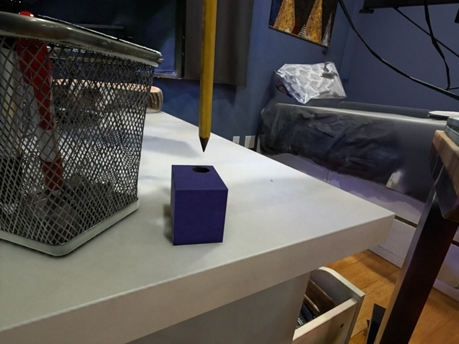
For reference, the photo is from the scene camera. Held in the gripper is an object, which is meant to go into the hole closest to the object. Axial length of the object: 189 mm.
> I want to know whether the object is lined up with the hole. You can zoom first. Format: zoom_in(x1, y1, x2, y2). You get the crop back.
zoom_in(140, 90, 240, 190)
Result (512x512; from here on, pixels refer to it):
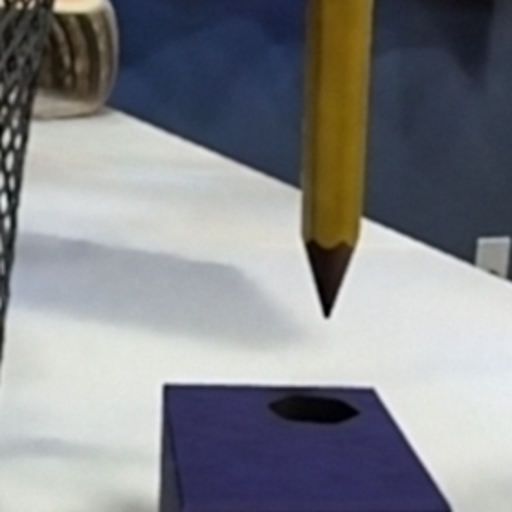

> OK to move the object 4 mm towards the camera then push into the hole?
Yes. It's already straight, so go ahead.
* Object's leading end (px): [326, 318]
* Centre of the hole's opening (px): [313, 409]
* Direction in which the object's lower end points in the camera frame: [-0.08, 0.94, 0.34]
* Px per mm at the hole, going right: 7.2
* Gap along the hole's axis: 12 mm
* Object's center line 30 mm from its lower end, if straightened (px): [342, 98]
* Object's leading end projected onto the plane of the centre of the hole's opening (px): [320, 401]
